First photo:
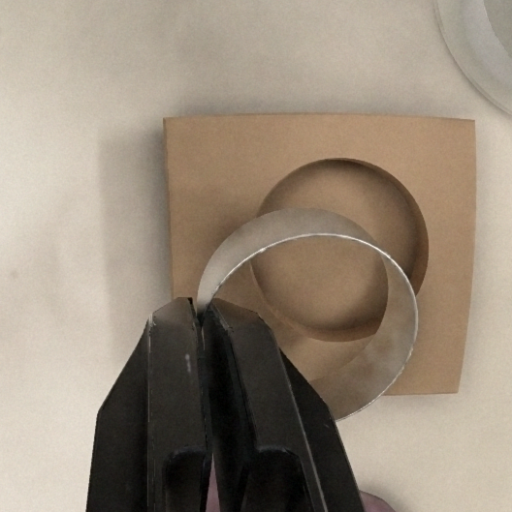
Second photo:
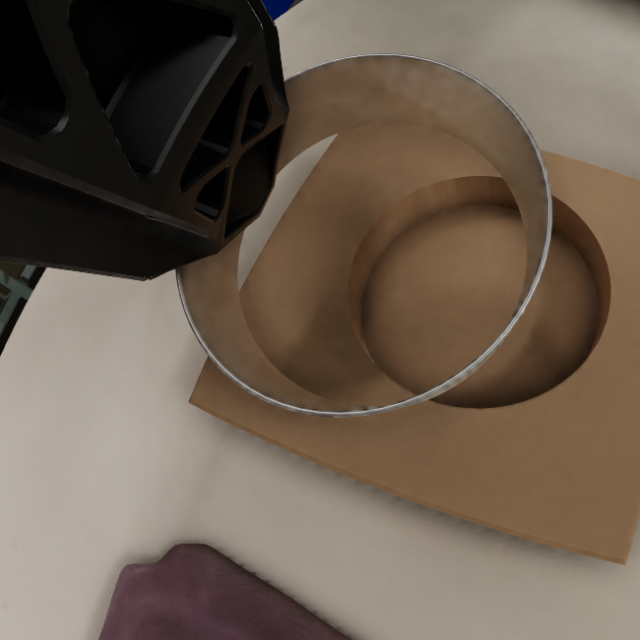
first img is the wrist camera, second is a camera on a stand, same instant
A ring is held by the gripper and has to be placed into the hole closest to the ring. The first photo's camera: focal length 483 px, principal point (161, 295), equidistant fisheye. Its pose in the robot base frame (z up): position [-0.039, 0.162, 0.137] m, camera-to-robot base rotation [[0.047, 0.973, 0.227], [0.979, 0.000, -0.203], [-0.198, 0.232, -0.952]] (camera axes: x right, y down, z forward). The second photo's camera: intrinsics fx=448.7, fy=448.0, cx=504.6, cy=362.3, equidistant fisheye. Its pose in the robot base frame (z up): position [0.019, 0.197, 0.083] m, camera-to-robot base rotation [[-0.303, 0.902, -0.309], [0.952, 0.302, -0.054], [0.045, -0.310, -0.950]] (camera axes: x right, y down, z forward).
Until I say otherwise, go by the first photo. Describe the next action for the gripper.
Tilt the ring's rear end 7 degrees left and 13 degrees up in the image, pivoting on its leading end. Move the ring 12.8 mm right and 10.4 mm up in the image. Then slide it straight in.
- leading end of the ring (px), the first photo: (297, 304)
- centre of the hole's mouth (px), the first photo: (341, 252)
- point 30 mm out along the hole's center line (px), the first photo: (364, 273)
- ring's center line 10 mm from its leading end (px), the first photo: (305, 325)
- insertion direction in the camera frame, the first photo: [0.20, -0.23, 0.95]
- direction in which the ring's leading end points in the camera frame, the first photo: [0.06, -0.44, 0.89]
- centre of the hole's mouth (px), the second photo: (479, 276)
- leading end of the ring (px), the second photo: (373, 251)
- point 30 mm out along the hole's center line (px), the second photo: (477, 165)
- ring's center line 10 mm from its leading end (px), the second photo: (359, 228)
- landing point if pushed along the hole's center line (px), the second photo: (393, 301)
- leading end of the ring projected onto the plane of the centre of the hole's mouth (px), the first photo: (292, 288)
